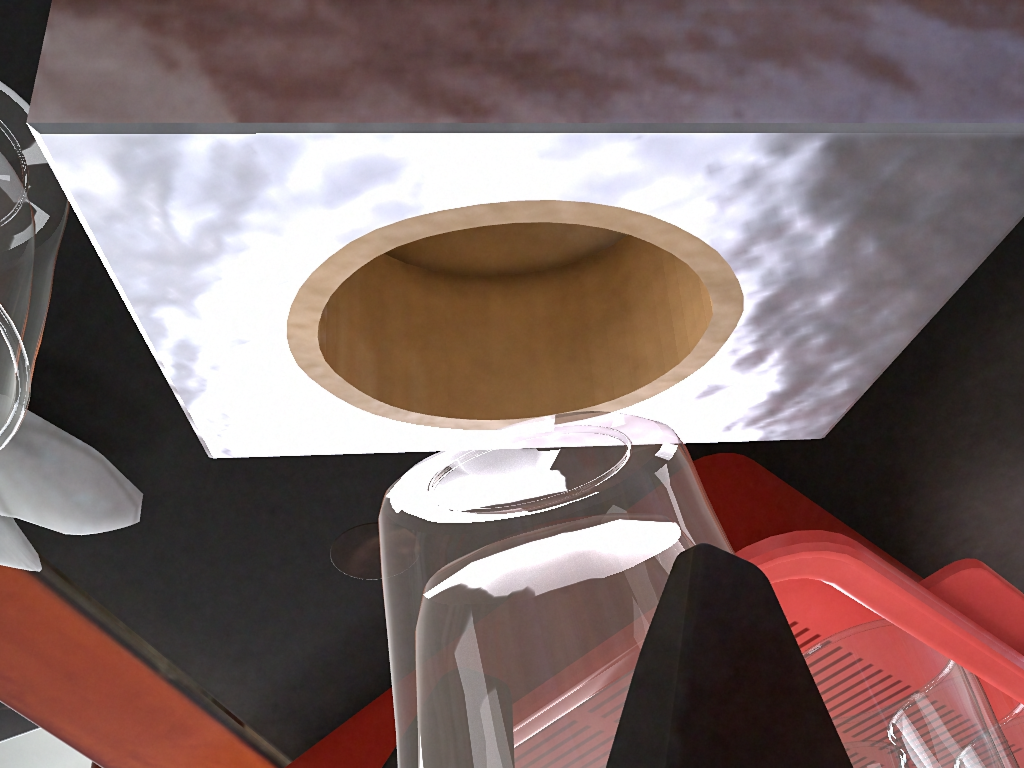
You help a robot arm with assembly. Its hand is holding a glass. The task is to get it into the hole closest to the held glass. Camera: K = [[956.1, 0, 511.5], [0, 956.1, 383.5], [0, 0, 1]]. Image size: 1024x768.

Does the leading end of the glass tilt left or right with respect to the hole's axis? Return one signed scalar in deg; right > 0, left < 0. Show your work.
Leading end at [533, 467]
30 mm back along its center line: [581, 672]
If it were straight, that would be at [550, 675]
The difference has a component of 31.0 px right
At about 7.43 px/mm, that's 31.0 / 7.43 = 4.2 mm
Its rear end leans asin(4.2 / 30) = 8° that way, so its leading end points left
So: -8

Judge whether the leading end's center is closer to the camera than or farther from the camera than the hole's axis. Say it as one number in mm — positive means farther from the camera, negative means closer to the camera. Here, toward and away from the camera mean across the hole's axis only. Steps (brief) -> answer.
Leading end at [533, 467], hole at [515, 338]
Gap along the axis ≈ 14.5 mm
Pushed straight in, it lands at [526, 380]
Its miss has a component of 42.3 px farther from the camera
Scale that way ≈ 3.15 px/mm
Offset = 42.3 / 3.15 = 13.4 mm
So: 13.4

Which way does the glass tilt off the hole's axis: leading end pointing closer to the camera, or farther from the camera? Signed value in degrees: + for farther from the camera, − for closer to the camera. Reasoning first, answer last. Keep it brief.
If it were straight, the glass would be seen about 68° from end-on
It's seen about 71° from end-on
Its rear end leans 71 - 68 = 3° farther from the camera, so its leading end points closer to the camera
So: -3

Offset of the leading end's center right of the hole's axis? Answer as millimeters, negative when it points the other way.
1.2
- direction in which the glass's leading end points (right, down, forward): [-0.20, -0.89, 0.42]
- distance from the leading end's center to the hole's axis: 13.5 mm
